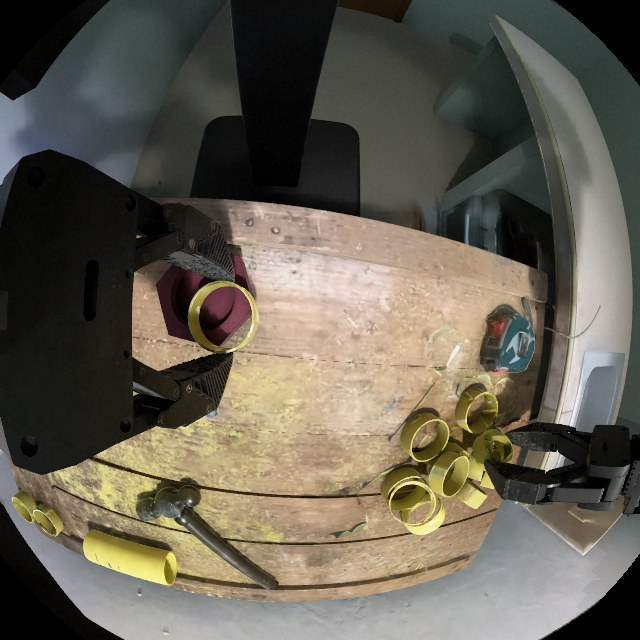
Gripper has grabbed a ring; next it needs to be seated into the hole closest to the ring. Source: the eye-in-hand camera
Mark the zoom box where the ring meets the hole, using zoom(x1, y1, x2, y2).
zoom(110, 190, 340, 420)
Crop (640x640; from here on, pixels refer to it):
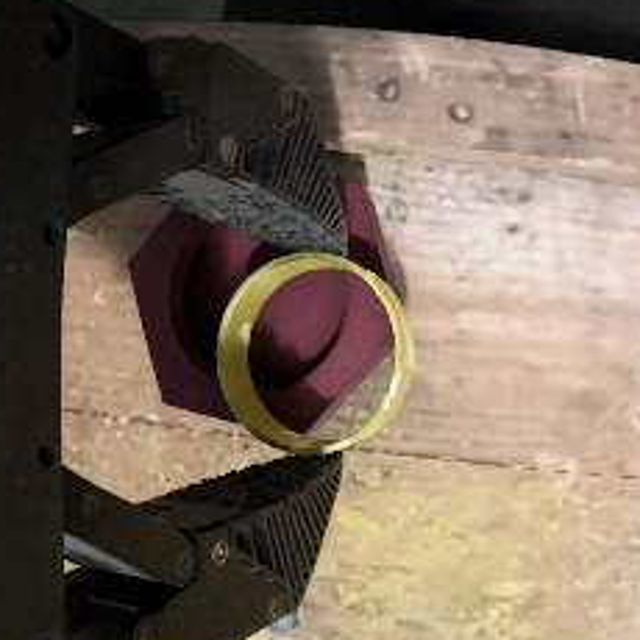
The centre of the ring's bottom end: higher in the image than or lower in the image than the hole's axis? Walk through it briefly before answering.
Leading end at [326, 353], hole at [256, 293]
Gap along the axis ≈ 4.5 mm
Pushed straight in, it lands at [329, 353]
Its miss has a component of 60.5 px down in the image
Scale that way ≈ 3.5 px/mm
Offset = 60.5 / 3.5 = 17.3 mm
Answer: lower
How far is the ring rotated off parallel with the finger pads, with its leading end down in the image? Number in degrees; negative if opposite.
0
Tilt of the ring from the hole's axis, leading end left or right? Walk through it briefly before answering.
Leading end at [326, 353]
20 mm back along its center line: [306, 353]
If it were straight, that would be at [311, 354]
The difference has a component of 5.7 px left
At about 3.79 px/mm, that's 5.7 / 3.79 = 1.5 mm
Its tail end leans asin(1.5 / 20) = 4° that way, so its leading end points right
Answer: right
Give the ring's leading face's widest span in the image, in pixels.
186
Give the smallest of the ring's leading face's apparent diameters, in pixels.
172
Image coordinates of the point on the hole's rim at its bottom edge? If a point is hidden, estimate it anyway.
[256, 393]
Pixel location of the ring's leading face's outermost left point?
[240, 354]
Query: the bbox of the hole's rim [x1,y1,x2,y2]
[168, 196, 349, 393]
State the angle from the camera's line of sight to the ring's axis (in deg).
15
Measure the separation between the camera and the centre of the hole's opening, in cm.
22.5 cm
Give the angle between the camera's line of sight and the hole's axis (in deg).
16
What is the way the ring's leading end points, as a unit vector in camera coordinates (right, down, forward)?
[-0.08, 0.00, 1.00]
